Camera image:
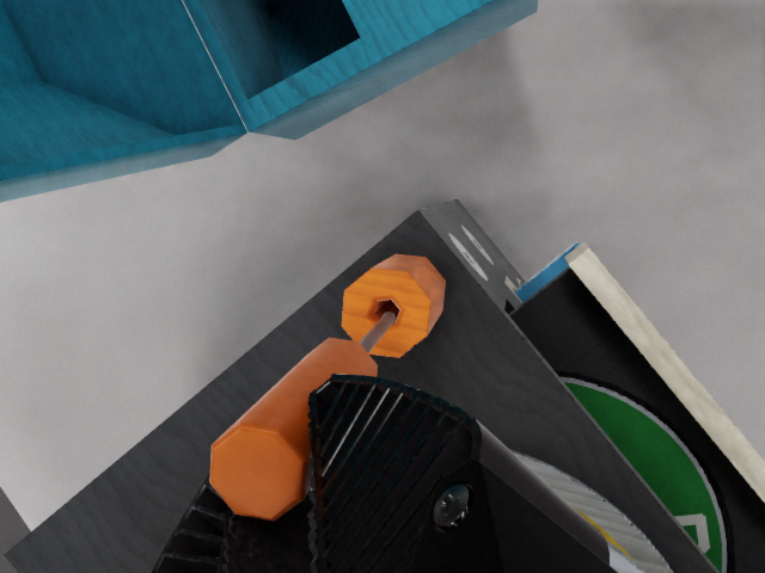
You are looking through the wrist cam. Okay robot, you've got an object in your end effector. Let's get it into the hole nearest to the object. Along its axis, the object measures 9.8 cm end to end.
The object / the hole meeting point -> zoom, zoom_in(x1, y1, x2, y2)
zoom_in(330, 240, 450, 360)
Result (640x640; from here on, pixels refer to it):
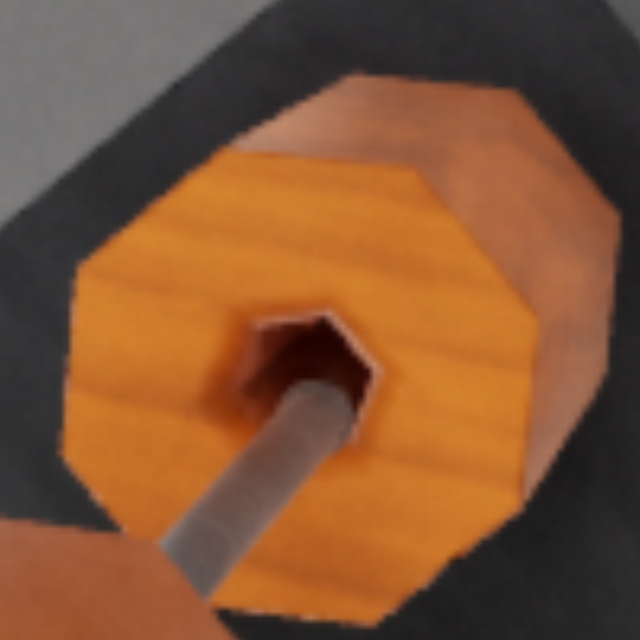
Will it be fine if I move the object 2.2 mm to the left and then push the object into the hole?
Not yet. Swing the object's tail end 3 deg to the right and 5 deg toward the top of the picture, pivoting on its leading end. Then make that move, and push it straight in.
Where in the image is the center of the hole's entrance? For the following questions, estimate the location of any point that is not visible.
(296, 387)
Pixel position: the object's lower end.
(322, 410)
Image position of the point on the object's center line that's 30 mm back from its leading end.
(176, 579)
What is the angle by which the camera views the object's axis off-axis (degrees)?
17 deg
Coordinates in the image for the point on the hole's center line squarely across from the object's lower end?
(274, 409)
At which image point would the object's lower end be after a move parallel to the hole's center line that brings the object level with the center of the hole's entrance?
(343, 389)
